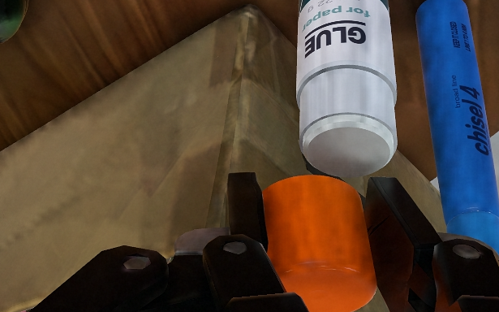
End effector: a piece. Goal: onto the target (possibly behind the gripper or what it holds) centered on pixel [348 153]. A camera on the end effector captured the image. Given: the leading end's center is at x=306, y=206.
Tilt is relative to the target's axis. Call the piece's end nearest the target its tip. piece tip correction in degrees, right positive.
6

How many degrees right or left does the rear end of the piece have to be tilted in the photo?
6° left.

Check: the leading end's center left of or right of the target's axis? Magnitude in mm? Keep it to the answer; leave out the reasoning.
Left, 10.5 mm

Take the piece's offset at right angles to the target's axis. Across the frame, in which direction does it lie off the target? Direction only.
left

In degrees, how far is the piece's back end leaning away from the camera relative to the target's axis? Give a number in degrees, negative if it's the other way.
-1

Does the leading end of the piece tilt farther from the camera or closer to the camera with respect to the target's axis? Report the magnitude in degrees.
Farther, 1 degree

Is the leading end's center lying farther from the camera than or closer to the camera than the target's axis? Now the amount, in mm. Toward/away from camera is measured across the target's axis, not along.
Farther, 8.4 mm

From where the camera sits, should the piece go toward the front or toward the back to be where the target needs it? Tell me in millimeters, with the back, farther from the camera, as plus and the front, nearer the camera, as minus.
-8.4 mm

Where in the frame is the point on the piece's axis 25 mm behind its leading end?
x=315, y=294

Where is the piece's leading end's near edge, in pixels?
x=305, y=173

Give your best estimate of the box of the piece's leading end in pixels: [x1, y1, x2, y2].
[253, 174, 361, 235]

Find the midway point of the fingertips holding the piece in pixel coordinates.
x=306, y=209

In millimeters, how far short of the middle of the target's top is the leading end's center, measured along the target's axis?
10.6 mm

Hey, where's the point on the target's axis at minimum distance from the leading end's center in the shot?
x=349, y=188

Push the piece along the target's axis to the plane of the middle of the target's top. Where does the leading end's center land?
x=307, y=173
